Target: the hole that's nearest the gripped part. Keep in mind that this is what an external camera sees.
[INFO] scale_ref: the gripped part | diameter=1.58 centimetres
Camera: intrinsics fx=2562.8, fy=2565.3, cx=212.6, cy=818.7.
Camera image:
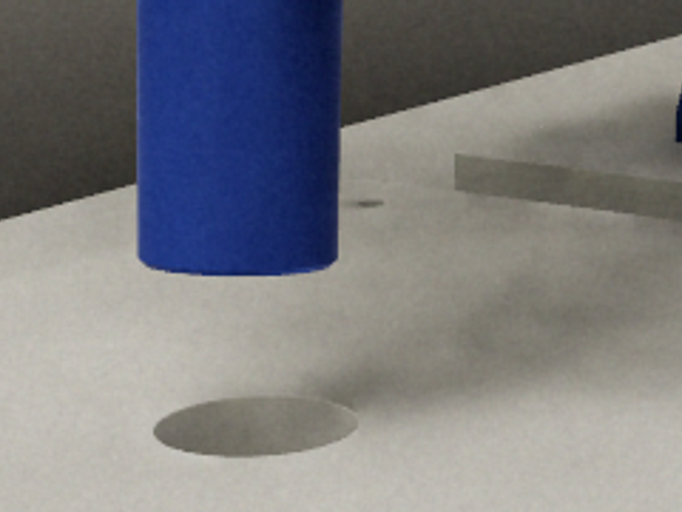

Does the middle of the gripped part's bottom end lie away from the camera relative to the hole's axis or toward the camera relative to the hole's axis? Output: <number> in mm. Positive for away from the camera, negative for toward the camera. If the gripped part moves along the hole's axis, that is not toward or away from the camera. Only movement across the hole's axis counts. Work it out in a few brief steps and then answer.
Bottom at (237, 264), hole at (255, 424)
Gap along the axis ≈ 13.8 mm
Pushed straight in, it lands at (245, 432)
Its miss has a component of 7.3 px toward the camera
Scale that way ≈ 3.64 px/mm
Offset = 7.3 / 3.64 = 2.0 mm
=> -2.0
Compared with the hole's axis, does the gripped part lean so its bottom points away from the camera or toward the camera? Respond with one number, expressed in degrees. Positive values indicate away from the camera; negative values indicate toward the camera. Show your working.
If it were straight, the gripped part would be seen about 76° from end-on
It's seen about 83° from end-on
Its rear end leans 83 - 76 = 7° away from the camera, so its bottom points toward the camera
=> -7
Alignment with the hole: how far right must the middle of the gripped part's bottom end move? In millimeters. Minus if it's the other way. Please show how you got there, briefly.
Bottom at (237, 264), hole at (255, 424)
Gap along the axis ≈ 13.8 mm
Pushed straight in, it lands at (245, 432)
Its miss has a component of 10.4 px left
Scale that way ≈ 12.24 px/mm
Offset = 10.4 / 12.24 = 0.8 mm
=> 0.8
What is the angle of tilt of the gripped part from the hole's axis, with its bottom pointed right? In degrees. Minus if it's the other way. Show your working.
Bottom at (237, 264)
10 mm back along its center line: (238, 133)
If it were straight, that would be at (231, 135)
The difference has a component of 7.5 px right
At about 12.9 px/mm, that's 7.5 / 12.9 = 0.6 mm
Its rear end leans asin(0.6 / 10) = 3° that way, so its bottom points left
=> -3
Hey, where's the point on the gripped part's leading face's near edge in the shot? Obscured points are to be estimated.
(238, 277)
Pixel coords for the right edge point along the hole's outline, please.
(358, 418)
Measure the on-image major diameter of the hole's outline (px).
204 px
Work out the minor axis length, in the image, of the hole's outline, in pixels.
60 px
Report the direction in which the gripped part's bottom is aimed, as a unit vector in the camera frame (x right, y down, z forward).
[-0.01, 0.94, 0.34]
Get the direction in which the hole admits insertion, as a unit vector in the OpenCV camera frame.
[0.05, 0.90, 0.43]
